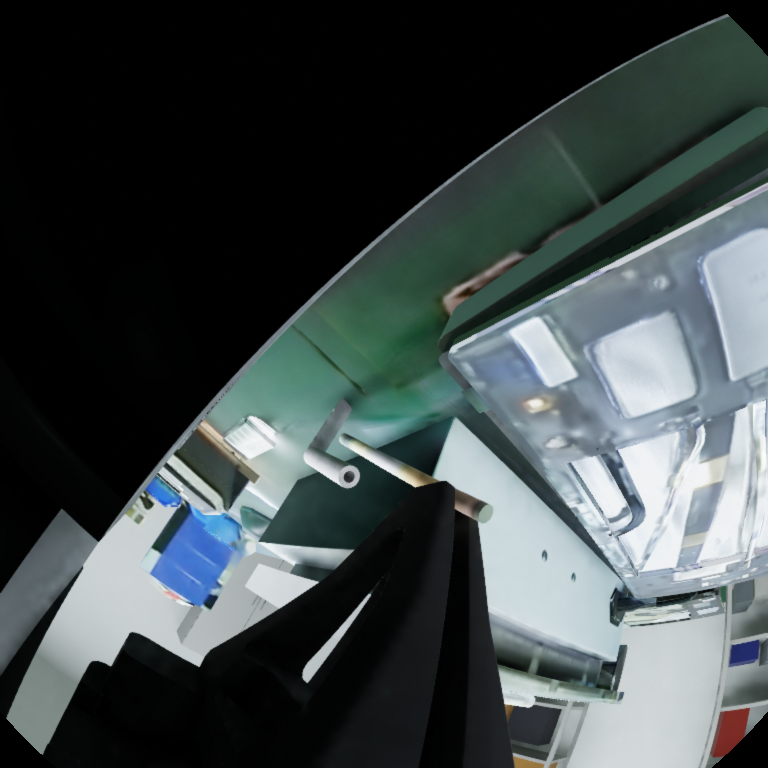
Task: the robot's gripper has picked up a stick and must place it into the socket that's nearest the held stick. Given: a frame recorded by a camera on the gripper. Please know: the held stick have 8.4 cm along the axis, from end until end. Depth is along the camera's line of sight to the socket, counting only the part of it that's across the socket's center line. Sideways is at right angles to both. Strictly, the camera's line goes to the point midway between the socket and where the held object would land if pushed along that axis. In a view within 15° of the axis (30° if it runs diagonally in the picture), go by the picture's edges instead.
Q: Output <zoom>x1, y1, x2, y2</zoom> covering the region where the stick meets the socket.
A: <zoom>240, 380, 400, 540</zoom>
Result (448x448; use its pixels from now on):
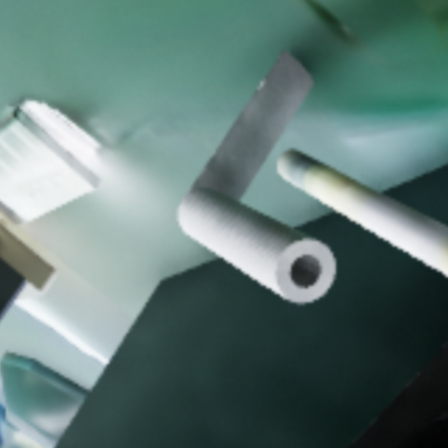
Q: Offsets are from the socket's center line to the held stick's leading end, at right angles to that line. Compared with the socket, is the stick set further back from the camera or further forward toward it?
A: Further forward
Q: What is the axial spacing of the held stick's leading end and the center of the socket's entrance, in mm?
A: 3.4 mm
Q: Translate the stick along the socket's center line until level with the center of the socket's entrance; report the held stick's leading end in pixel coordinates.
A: (282, 161)
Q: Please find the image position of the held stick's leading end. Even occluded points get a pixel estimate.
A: (291, 164)
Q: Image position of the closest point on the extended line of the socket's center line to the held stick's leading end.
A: (315, 276)
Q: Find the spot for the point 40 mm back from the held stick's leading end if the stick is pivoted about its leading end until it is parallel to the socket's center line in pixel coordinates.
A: (436, 214)
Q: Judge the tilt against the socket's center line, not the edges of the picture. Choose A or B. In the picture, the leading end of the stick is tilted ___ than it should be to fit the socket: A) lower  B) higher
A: B
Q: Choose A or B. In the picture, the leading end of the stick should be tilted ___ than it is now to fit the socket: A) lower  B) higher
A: A
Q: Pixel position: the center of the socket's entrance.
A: (305, 271)
